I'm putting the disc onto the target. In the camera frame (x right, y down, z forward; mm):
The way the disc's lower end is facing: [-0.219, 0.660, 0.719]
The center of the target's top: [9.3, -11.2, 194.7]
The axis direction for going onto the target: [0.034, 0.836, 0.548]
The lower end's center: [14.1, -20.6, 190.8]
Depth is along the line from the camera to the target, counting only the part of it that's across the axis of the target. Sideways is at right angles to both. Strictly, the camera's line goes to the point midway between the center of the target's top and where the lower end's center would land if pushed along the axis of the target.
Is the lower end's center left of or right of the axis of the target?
Right
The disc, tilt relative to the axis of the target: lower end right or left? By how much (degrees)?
15° left
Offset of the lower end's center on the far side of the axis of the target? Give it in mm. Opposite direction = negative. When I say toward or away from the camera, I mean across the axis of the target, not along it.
+2.2
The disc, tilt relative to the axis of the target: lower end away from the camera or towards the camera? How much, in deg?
14° away
